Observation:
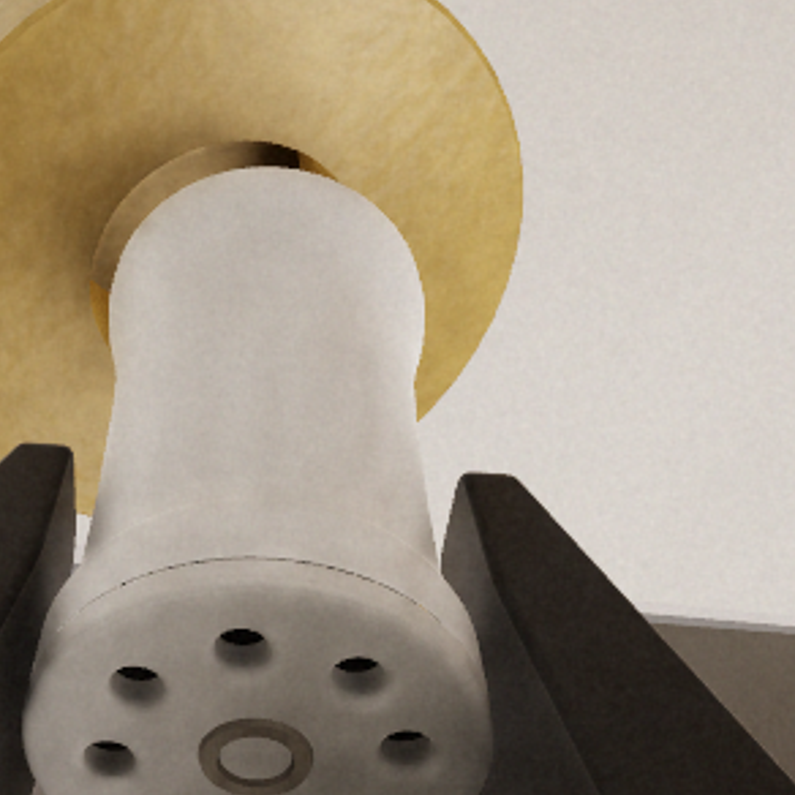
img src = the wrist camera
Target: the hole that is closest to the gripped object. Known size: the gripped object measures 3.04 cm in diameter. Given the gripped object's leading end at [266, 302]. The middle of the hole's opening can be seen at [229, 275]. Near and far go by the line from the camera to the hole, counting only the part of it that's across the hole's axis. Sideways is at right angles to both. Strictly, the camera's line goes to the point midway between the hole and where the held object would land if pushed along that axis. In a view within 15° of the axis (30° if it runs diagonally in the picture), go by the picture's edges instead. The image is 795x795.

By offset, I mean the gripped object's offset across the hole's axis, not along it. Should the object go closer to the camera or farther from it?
Farther

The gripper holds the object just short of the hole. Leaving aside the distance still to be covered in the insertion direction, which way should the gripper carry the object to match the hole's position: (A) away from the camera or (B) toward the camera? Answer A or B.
A

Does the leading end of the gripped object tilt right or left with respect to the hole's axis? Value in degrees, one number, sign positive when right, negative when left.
16.4
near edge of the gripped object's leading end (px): [195, 175]
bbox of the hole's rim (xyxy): [90, 140, 362, 394]
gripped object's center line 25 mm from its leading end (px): [262, 457]
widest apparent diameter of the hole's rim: 284 px
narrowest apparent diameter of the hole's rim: 240 px
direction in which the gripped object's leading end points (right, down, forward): [0.05, -0.59, 0.81]
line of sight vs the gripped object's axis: 30.5°
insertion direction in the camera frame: [-0.27, -0.55, 0.79]
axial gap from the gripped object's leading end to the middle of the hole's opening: 13 mm
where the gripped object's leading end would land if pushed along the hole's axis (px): [229, 244]
